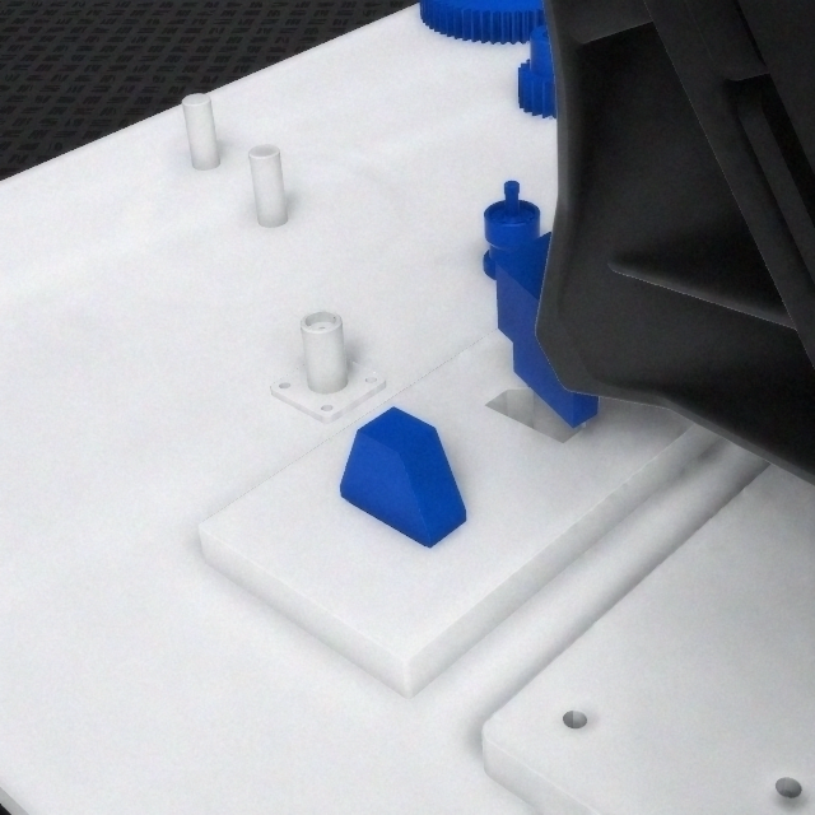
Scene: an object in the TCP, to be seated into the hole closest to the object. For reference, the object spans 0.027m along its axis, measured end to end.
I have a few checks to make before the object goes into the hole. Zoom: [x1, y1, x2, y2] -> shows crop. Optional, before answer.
[440, 270, 700, 530]
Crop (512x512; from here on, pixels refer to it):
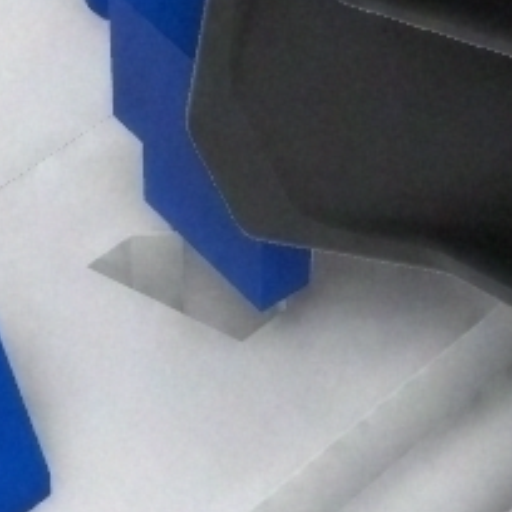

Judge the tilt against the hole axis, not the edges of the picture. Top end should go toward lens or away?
away

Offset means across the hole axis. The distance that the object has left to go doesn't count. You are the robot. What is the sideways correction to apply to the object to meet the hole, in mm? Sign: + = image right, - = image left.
-3.8 mm

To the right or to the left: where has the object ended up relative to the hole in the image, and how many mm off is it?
To the right, 3.8 mm

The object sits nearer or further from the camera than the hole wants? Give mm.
Nearer, 6.0 mm.

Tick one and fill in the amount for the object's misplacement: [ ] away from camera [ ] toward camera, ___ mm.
Toward camera, 6.0 mm

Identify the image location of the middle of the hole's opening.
(196, 277)

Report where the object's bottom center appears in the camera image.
(238, 233)

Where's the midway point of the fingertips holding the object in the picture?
(265, 127)

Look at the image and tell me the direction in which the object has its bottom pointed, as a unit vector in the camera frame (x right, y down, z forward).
[0.08, 0.64, 0.76]

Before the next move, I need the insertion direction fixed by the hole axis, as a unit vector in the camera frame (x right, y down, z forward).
[0.06, 0.81, 0.58]

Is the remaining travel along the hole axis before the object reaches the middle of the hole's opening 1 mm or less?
no

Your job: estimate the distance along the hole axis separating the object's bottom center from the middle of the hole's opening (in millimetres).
9.3 mm

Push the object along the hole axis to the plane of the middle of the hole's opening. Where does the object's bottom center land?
(237, 315)
